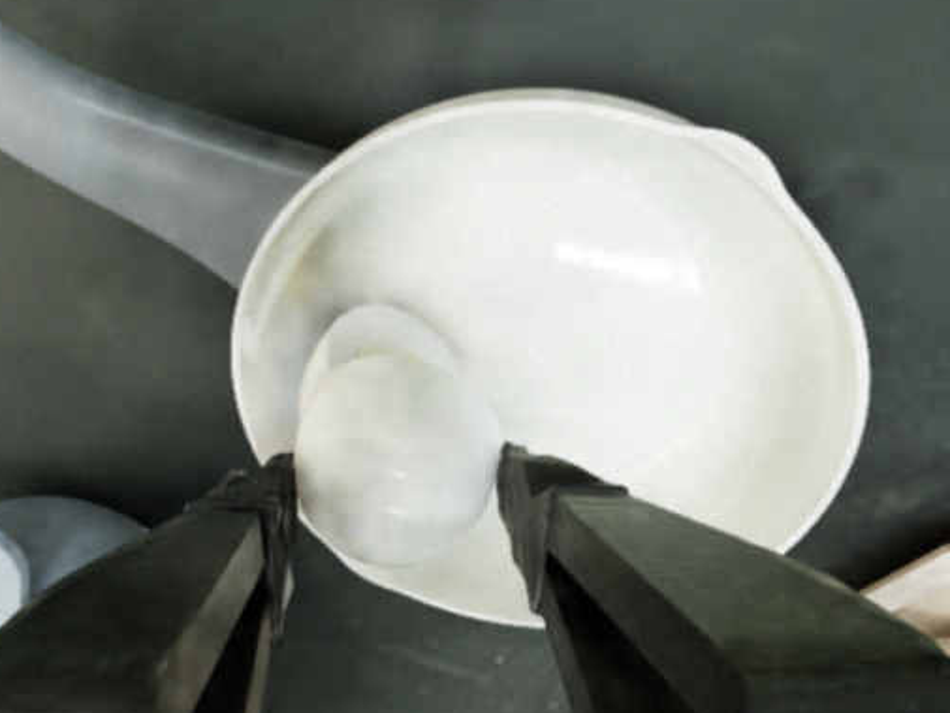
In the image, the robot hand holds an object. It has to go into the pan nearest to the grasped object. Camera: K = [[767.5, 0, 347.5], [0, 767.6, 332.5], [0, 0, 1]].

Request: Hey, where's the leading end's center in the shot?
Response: (401, 433)

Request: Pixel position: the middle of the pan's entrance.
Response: (514, 410)

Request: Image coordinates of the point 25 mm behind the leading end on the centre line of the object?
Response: (373, 532)

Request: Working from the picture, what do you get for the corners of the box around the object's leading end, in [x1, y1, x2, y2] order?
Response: [306, 353, 500, 503]

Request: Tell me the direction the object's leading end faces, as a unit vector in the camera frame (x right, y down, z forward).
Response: [0.24, -0.56, 0.79]

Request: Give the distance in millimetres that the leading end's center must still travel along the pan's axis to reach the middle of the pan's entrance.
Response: 7.1 mm

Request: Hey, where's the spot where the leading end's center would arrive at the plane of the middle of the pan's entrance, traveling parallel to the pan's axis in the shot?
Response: (408, 412)

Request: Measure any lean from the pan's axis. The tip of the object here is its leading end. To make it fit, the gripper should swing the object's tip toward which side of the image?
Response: Right

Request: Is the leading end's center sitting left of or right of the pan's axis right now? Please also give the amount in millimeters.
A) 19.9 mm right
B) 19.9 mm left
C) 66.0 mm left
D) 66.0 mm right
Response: B

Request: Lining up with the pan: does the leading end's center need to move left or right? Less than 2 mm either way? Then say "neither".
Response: right

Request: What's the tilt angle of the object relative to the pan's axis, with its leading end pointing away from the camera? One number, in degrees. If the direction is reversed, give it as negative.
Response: -5.3

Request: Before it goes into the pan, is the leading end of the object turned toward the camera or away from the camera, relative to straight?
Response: toward

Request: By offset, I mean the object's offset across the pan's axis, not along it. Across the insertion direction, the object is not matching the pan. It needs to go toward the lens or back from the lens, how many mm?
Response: Toward the lens, 6.6 mm.

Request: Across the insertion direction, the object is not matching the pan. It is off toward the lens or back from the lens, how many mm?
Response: Back from the lens, 6.6 mm.

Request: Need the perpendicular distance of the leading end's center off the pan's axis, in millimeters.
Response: 21.0 mm
